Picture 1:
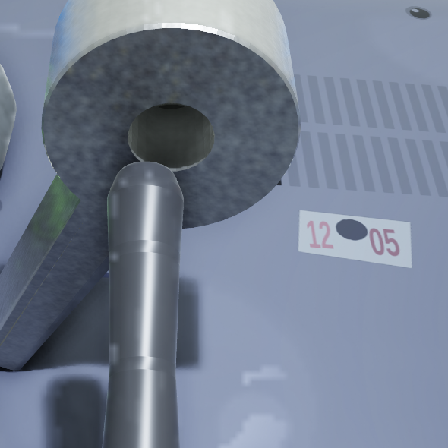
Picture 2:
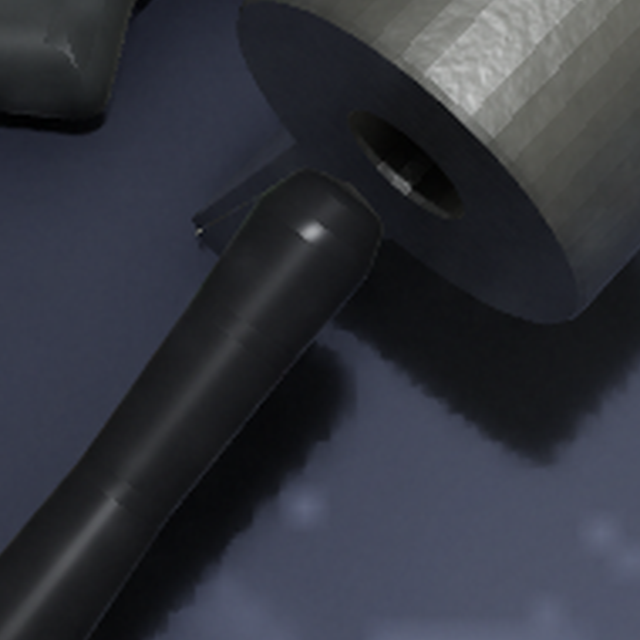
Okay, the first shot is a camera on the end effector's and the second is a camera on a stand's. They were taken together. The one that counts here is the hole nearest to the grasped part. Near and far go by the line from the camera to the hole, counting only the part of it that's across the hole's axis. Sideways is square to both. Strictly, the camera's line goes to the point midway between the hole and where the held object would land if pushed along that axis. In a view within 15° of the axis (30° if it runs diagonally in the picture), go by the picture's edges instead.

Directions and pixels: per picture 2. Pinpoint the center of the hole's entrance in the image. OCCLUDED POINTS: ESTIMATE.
(405, 165)
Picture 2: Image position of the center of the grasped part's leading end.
(352, 185)
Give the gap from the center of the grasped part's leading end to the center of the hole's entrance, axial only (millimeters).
2.5 mm
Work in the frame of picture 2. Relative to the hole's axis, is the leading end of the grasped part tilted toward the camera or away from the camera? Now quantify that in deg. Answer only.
toward, 16.1 degrees
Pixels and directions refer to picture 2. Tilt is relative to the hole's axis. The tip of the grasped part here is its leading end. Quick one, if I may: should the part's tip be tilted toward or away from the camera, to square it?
Away
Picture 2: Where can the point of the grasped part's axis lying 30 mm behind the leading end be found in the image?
(94, 526)
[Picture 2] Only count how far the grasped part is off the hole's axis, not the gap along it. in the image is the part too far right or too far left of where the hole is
too far left
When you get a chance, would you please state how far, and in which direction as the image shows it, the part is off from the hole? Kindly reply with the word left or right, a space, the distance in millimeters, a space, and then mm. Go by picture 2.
left 1.7 mm
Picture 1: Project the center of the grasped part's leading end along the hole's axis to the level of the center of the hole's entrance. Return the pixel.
(146, 156)
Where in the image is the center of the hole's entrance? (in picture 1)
(171, 138)
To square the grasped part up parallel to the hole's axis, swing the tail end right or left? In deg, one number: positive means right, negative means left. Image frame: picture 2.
-6.2
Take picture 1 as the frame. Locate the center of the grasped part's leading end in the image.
(146, 169)
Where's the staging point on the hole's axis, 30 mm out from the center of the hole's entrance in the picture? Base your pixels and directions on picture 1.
(172, 326)
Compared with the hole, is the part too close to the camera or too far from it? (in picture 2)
Too far
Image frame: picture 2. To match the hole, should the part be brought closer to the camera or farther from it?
Closer
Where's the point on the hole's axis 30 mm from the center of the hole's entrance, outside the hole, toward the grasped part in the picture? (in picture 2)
(114, 474)
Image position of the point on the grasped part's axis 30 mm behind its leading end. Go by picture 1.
(141, 403)
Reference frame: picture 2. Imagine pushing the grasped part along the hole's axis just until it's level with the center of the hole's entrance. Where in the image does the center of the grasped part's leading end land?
(376, 160)
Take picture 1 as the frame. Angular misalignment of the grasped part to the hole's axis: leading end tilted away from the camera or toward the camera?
toward
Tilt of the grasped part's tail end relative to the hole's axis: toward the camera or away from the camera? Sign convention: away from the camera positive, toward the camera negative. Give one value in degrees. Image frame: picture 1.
17.3
